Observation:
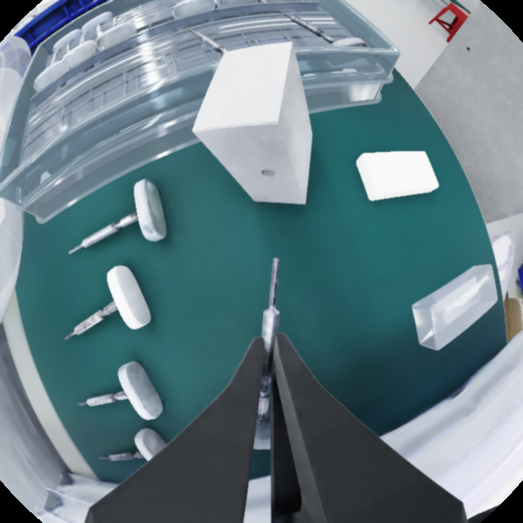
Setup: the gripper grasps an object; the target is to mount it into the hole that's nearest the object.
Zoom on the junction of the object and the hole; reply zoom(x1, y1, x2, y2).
zoom(140, 100, 390, 350)
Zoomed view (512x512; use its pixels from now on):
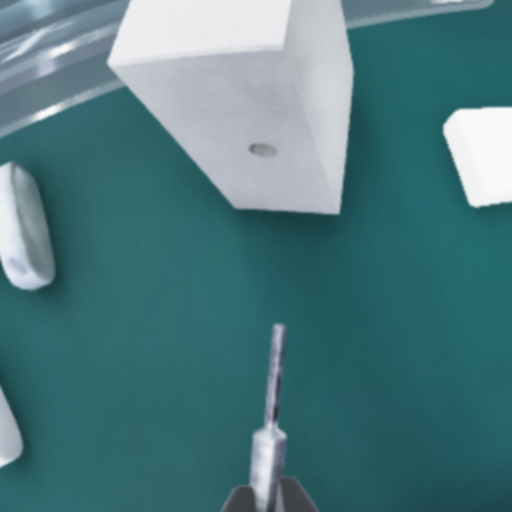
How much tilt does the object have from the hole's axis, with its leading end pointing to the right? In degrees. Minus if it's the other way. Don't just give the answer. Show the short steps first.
Leading end at [279, 324]
30 mm back along its center line: [264, 492]
If it were straight, that would be at [251, 501]
The difference has a component of 13.3 px to the right
At about 5.79 px/mm, that's 13.3 / 5.79 = 2.3 mm
Its back end leans asin(2.3 / 30) = 4° that way, so its leading end points to the left
Answer: -4
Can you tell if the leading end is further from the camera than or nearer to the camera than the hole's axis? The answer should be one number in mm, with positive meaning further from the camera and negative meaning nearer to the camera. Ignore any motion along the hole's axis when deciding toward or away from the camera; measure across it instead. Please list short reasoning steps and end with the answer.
Leading end at [279, 324], hole at [263, 150]
Gap along the axis ≈ 37.0 mm
Pushed straight in, it lands at [308, 127]
Its miss has a component of 29.6 px nearer to the camera
Scale that way ≈ 2.36 px/mm
Offset = 29.6 / 2.36 = 12.5 mm
Answer: -12.5
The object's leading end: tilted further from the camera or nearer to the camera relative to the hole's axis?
nearer
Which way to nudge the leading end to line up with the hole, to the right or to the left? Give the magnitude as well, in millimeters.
left, 8.0 mm
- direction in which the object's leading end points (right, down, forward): [0.08, -0.99, -0.09]
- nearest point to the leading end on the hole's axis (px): [234, 324]
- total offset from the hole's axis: 14.9 mm
